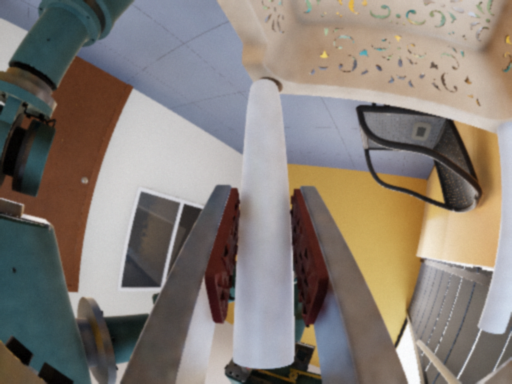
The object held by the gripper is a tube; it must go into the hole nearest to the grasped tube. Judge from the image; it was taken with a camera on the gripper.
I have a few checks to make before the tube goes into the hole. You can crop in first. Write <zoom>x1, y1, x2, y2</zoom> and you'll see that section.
<zoom>150, 10, 340, 200</zoom>
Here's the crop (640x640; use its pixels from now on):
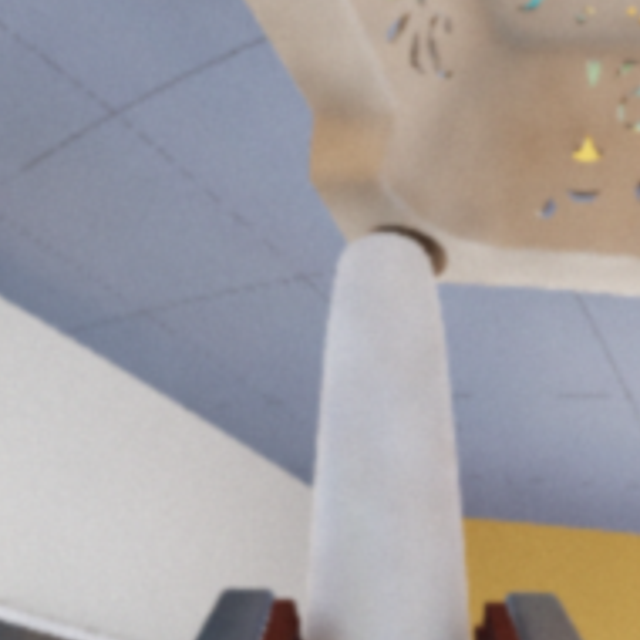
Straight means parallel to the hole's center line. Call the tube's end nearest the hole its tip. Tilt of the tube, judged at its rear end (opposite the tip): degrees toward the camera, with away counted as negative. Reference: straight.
24°
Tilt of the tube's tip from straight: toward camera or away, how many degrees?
Away, 24°
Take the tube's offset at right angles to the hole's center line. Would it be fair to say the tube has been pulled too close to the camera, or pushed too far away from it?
pulled
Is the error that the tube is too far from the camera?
No
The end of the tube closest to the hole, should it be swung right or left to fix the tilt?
It should be swung right.
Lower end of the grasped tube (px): (384, 270)
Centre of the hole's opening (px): (403, 253)
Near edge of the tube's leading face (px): (392, 231)
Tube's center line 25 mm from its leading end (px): (385, 370)
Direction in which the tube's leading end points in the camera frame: [0.02, -0.87, 0.49]
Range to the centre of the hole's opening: 13.9 cm
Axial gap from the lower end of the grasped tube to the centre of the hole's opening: 11.5 mm
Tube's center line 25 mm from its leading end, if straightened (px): (343, 404)
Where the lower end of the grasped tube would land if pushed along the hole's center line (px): (400, 217)
